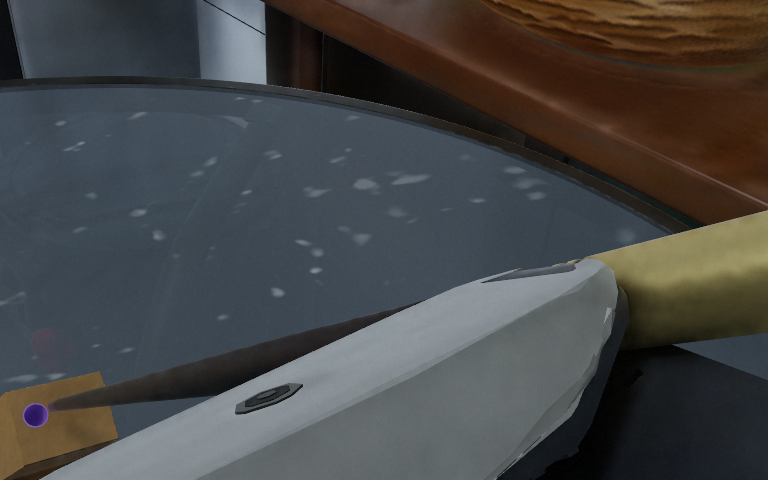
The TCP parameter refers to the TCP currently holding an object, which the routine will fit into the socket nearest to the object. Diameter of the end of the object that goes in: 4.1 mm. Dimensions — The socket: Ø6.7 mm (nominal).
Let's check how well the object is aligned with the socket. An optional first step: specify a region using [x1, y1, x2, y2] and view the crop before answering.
[0, 350, 100, 450]
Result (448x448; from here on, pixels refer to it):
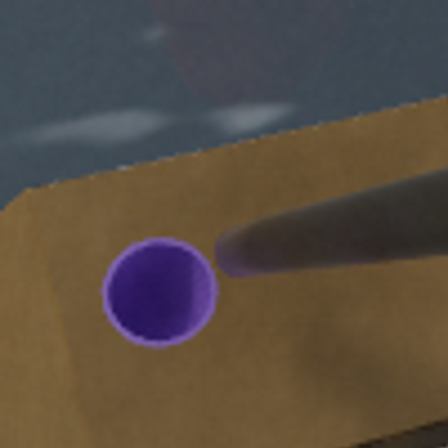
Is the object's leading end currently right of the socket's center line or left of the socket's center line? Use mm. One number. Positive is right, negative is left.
2.6
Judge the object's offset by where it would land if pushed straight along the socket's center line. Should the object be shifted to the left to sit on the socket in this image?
Yes
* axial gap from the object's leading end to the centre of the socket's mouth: 7.0 mm
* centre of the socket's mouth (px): (160, 292)
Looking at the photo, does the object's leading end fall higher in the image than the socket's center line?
yes
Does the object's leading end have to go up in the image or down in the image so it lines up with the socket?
down
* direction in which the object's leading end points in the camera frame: [-0.59, 0.22, 0.78]
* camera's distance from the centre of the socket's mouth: 26.3 cm
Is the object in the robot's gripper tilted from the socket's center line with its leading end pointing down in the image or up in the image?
up
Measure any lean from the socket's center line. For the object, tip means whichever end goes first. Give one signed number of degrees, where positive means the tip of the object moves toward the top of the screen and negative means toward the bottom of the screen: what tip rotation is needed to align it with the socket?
-12
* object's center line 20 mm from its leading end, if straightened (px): (345, 171)
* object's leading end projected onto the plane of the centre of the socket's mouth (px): (204, 276)
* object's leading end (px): (239, 250)
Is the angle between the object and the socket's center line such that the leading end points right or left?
right
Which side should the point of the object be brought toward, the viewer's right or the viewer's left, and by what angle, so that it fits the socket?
The viewer's left, 2°
